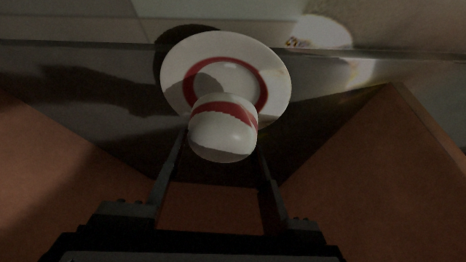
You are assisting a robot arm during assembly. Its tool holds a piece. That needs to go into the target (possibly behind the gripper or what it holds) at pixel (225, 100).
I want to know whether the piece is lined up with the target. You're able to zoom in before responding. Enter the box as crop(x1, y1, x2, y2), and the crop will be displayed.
crop(110, 0, 330, 220)
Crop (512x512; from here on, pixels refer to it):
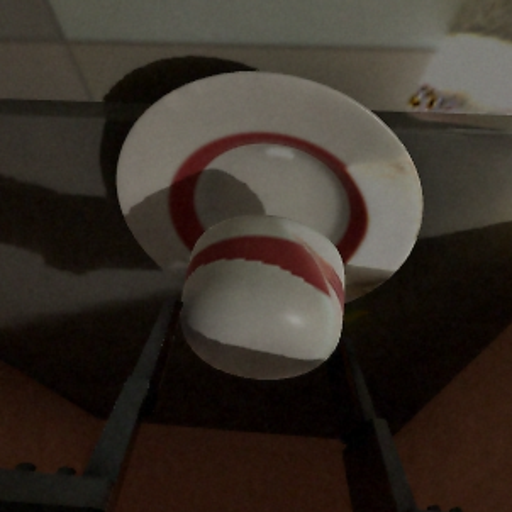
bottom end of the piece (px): x=267, y=271
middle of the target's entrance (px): x=268, y=235
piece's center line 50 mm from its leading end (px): x=257, y=360
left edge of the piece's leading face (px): x=192, y=261
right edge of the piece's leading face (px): x=340, y=281
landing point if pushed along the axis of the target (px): x=274, y=226

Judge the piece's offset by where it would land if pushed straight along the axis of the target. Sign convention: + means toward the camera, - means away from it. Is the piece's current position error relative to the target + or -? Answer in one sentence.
The error is +.

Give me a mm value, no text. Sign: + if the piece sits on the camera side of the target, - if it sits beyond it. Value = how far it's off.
7

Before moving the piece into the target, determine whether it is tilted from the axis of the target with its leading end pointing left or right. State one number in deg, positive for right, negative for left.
-1
